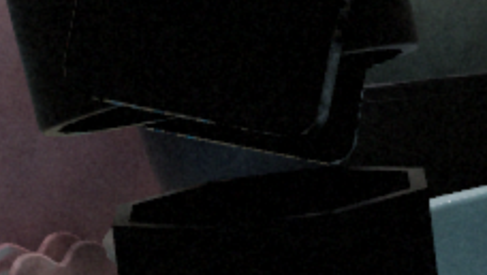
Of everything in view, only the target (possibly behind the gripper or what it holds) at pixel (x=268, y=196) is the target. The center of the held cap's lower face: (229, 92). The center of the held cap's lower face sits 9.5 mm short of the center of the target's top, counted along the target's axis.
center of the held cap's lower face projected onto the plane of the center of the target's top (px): (242, 199)
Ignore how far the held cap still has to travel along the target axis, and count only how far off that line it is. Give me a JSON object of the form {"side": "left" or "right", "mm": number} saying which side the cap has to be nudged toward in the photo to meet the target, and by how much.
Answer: {"side": "right", "mm": 2.2}
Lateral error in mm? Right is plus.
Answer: -2.2 mm
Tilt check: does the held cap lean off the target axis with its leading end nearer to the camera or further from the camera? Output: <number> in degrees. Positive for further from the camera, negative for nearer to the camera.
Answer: -12
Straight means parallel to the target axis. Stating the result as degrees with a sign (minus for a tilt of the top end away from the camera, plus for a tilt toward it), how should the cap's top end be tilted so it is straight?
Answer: +12°
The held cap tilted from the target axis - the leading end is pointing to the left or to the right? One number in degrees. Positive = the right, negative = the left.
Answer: 6
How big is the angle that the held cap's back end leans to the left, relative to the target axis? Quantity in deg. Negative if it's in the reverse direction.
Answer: 6
